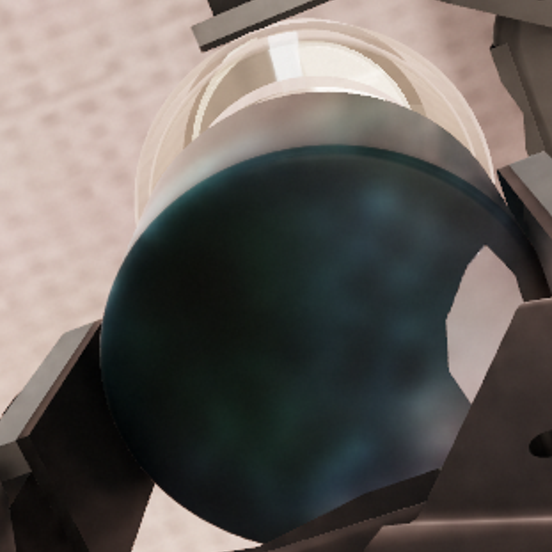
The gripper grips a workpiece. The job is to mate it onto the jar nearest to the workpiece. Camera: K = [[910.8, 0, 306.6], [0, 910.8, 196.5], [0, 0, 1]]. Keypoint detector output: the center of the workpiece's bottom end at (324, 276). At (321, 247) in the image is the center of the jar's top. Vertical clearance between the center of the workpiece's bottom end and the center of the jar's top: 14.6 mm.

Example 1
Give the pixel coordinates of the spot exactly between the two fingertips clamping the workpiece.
(324, 310)

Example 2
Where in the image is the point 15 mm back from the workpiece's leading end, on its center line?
(327, 321)

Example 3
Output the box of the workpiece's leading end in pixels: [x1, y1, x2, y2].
[134, 90, 514, 437]

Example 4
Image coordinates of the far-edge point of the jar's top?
(342, 397)

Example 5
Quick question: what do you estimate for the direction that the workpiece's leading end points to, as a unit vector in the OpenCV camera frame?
[-0.01, -0.35, 0.94]

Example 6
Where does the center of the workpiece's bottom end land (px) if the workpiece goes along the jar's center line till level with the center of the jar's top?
(321, 252)

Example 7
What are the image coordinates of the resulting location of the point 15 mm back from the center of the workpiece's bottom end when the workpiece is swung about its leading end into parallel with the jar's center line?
(328, 307)

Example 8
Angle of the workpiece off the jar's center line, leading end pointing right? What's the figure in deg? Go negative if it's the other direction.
2

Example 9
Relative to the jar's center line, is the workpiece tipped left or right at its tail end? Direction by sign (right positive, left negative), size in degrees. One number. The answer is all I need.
-2

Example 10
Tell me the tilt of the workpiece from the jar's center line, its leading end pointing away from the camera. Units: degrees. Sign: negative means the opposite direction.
-8
